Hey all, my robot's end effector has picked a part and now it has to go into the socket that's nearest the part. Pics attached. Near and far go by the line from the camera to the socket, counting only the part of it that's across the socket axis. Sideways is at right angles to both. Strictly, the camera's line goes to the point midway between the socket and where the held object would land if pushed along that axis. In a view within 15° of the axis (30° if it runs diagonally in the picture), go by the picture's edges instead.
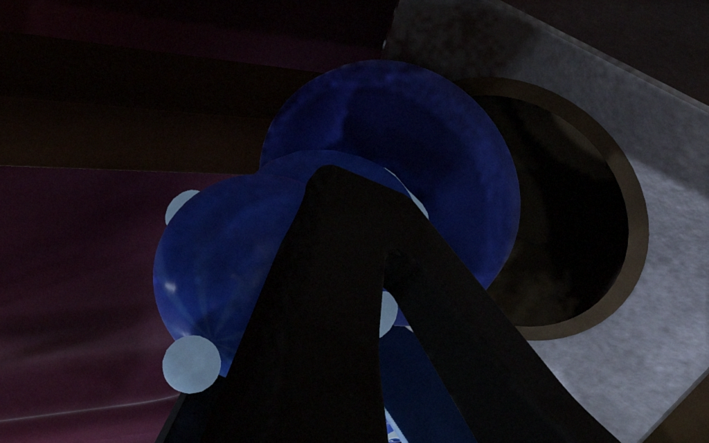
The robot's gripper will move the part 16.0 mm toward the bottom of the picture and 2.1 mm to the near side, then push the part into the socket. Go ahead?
No. Swing the part's tail end 8 degrees to the far side, pivoting on its leading end. Then make that move, and push it straight in.
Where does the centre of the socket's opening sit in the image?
(496, 218)
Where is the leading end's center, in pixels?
(388, 193)
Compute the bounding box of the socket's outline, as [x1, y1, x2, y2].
[387, 95, 628, 326]
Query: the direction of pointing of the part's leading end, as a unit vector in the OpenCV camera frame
[0.44, -0.37, 0.82]
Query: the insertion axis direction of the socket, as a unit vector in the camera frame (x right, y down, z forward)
[0.53, -0.42, 0.73]
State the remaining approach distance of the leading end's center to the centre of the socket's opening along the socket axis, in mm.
15.3 mm
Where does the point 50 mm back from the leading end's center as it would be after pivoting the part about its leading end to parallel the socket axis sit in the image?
(177, 360)
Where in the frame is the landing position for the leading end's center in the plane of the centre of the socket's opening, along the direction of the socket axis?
(429, 161)
